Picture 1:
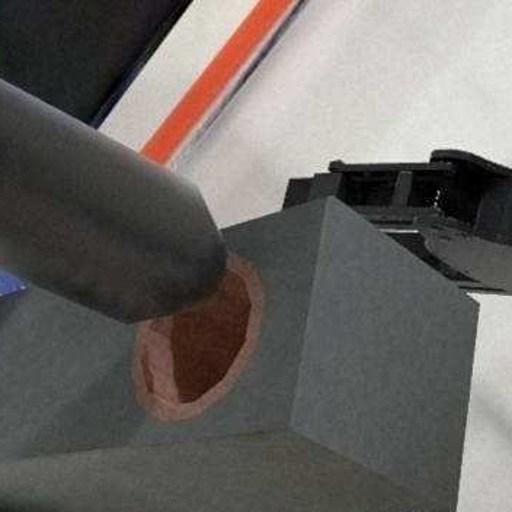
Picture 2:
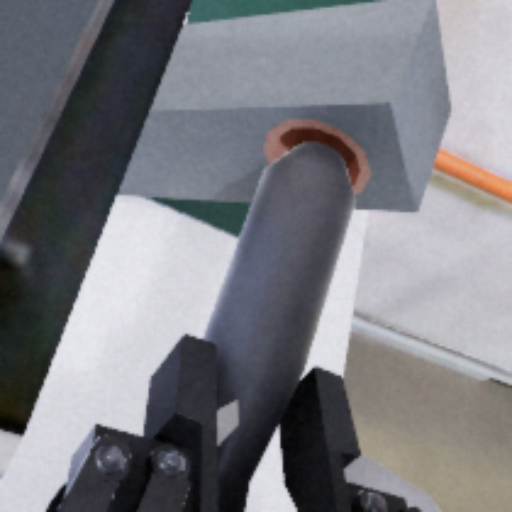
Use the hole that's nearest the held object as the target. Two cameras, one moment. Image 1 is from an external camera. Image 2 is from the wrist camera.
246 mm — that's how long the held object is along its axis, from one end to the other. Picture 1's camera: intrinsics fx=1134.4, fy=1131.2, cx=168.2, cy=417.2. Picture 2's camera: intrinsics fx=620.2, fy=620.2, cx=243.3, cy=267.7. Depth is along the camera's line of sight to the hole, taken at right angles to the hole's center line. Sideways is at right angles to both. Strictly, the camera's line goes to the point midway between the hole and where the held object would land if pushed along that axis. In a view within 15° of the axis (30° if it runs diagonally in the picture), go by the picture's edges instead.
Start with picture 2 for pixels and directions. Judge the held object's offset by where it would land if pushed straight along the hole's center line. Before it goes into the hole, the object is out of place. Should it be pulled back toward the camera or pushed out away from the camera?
Pushed out
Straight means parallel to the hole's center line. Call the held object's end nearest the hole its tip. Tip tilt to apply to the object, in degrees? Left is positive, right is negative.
-5°
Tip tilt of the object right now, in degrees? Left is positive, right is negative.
+5°
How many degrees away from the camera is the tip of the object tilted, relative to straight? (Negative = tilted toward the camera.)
-4°
